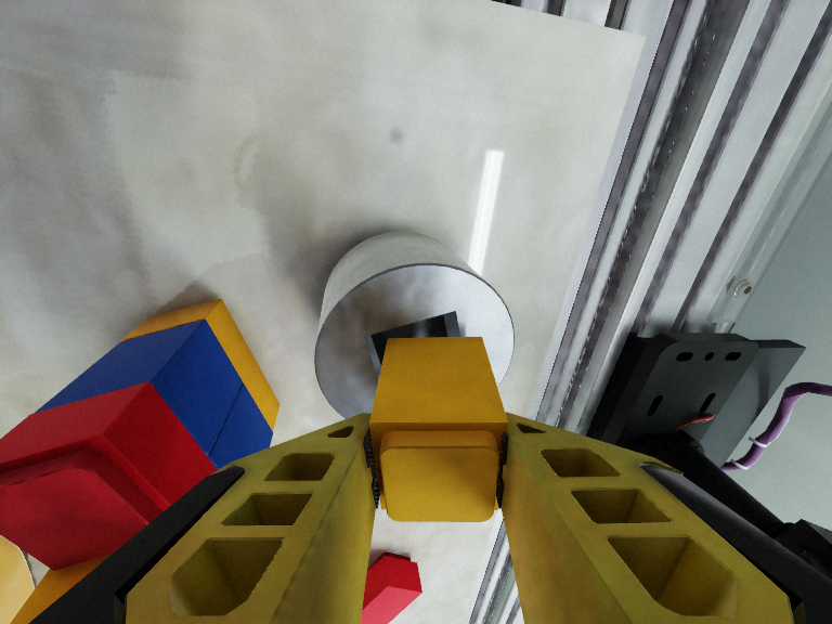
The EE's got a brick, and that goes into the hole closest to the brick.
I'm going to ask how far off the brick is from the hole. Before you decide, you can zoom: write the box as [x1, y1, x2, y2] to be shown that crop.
[200, 260, 510, 570]
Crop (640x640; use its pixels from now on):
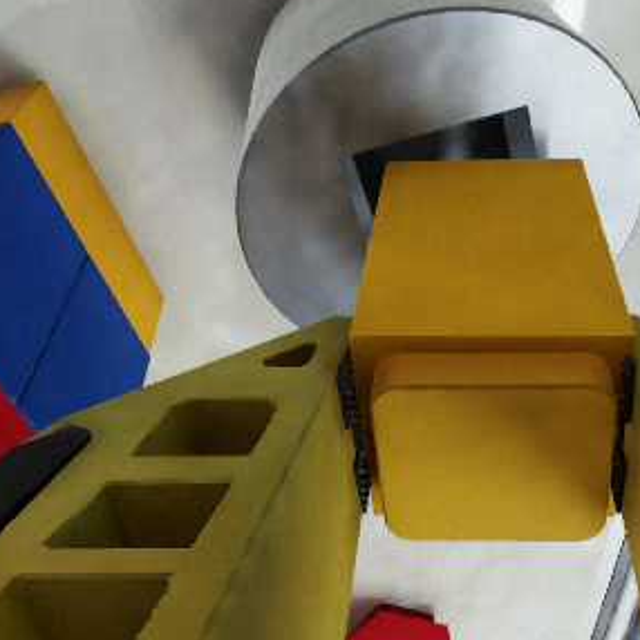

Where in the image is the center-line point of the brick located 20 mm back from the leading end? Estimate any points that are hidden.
x=488, y=323

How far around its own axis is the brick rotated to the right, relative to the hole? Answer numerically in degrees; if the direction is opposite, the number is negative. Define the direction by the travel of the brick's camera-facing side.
9.8

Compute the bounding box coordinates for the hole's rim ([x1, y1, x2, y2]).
[337, 104, 553, 303]

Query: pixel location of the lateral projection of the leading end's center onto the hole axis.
x=459, y=224

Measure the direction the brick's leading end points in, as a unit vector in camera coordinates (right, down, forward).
[0.03, -0.44, 0.90]

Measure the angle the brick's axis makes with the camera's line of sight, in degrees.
37.1 degrees

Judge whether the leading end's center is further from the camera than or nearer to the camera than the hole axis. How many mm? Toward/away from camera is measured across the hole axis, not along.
further, 5 mm

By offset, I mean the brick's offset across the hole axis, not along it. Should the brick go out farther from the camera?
No

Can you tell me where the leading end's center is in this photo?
x=485, y=239

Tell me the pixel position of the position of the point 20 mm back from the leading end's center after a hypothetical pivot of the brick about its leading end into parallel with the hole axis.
x=518, y=322

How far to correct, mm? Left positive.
3 mm

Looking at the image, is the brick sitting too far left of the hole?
No

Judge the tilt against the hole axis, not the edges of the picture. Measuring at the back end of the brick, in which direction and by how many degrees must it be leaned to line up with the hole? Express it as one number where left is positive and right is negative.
-12.0°

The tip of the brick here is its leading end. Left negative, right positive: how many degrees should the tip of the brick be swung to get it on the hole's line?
-12.0°

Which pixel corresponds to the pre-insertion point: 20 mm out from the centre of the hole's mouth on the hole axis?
x=480, y=285

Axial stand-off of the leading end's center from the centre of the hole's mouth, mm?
5 mm

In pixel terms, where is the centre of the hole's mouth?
x=453, y=209
